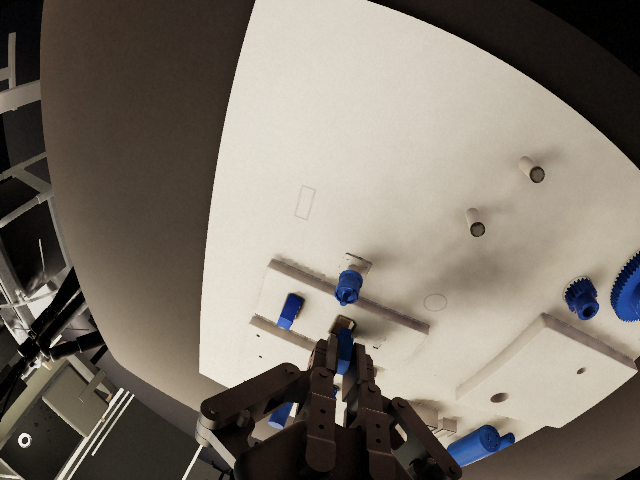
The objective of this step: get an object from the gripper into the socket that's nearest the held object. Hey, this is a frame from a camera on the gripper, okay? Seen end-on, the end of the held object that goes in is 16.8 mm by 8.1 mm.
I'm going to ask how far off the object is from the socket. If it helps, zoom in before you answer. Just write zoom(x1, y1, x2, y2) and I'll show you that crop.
zoom(300, 280, 400, 380)
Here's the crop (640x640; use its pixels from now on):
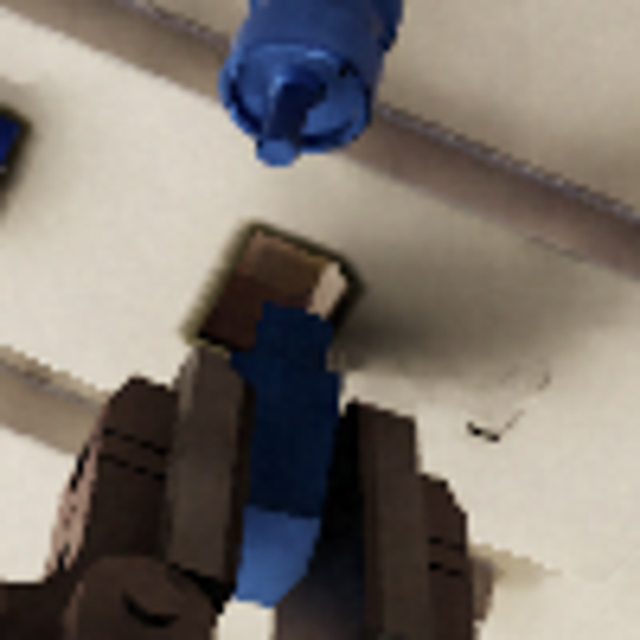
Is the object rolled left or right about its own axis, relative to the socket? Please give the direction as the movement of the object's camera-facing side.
left
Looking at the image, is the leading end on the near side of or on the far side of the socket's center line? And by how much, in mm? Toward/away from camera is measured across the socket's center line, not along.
2.8 mm to the far side
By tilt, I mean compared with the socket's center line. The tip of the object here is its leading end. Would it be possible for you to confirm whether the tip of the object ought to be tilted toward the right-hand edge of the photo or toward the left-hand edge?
It ought to be tilted toward the right-hand edge.
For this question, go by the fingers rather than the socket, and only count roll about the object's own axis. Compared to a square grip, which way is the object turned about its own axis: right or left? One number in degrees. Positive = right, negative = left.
-14
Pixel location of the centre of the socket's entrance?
(273, 306)
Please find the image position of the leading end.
(289, 350)
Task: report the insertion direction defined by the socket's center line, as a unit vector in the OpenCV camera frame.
[0.26, -0.51, 0.82]
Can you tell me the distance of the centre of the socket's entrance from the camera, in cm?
21.4 cm
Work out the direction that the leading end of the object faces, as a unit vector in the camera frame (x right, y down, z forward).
[0.21, -0.61, 0.76]
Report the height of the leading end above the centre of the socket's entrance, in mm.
3.0
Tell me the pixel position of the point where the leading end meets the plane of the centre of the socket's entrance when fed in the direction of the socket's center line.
(295, 329)
